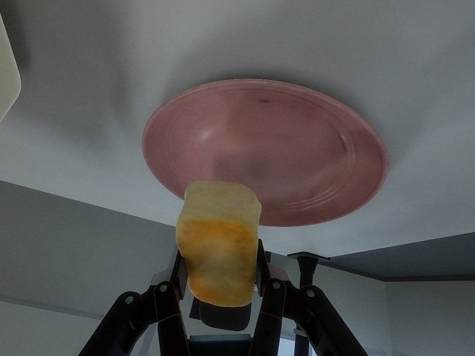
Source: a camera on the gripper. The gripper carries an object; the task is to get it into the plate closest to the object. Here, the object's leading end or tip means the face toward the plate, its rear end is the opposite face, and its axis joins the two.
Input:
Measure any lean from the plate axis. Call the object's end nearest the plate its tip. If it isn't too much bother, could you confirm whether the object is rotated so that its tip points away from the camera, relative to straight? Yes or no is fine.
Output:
Yes
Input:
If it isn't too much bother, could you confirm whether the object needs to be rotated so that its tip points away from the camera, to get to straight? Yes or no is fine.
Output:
No
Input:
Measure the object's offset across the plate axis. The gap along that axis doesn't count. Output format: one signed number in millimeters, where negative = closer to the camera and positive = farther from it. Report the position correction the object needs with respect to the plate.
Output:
-8.9
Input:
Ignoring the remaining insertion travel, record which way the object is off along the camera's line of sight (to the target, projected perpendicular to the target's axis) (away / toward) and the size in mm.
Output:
Away, 8.9 mm
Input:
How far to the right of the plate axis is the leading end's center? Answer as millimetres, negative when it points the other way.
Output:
-15.4
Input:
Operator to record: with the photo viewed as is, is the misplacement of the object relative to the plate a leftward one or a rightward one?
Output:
Leftward
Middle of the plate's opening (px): (250, 187)
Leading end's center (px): (224, 232)
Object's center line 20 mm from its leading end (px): (219, 250)
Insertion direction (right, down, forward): [0.20, -0.89, 0.41]
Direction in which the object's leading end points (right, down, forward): [0.20, -0.60, 0.78]
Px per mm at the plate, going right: 1.1
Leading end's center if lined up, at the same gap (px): (242, 233)
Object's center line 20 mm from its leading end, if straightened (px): (219, 255)
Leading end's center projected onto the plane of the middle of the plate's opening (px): (233, 188)
